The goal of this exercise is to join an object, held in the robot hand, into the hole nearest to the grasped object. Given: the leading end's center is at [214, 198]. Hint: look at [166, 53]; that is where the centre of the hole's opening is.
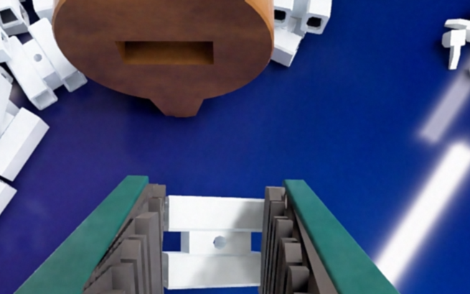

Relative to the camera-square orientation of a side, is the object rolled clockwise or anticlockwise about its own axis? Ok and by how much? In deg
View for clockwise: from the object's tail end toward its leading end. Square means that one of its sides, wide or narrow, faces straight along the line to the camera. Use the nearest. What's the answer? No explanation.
Clockwise, 17.7°

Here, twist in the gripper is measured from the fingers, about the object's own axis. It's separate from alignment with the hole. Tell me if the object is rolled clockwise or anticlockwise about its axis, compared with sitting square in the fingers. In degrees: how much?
Clockwise, 17.8°

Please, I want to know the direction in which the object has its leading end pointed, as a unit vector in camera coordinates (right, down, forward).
[0.01, -1.00, 0.00]

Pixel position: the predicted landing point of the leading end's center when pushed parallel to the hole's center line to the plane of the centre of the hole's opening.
[215, 39]

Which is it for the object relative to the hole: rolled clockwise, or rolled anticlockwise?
Clockwise

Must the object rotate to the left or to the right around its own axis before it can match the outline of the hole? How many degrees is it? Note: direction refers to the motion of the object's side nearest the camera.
Left, 18.3°

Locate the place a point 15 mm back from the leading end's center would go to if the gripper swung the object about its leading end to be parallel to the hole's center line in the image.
[214, 273]

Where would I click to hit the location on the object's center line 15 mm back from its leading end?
[213, 273]

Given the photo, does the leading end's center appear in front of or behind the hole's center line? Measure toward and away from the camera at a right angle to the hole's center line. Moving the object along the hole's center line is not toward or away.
In front

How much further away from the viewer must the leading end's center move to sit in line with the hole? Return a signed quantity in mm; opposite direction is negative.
6.1

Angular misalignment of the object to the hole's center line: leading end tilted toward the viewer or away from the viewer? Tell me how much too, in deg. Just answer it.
Toward, 7.7°

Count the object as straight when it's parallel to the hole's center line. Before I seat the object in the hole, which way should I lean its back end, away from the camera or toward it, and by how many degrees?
Toward the camera, by 7.7 degrees.

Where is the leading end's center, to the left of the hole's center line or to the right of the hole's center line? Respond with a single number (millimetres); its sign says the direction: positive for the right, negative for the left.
10.7

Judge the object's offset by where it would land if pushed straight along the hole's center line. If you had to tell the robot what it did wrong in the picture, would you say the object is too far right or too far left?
I'd say it's too far right.
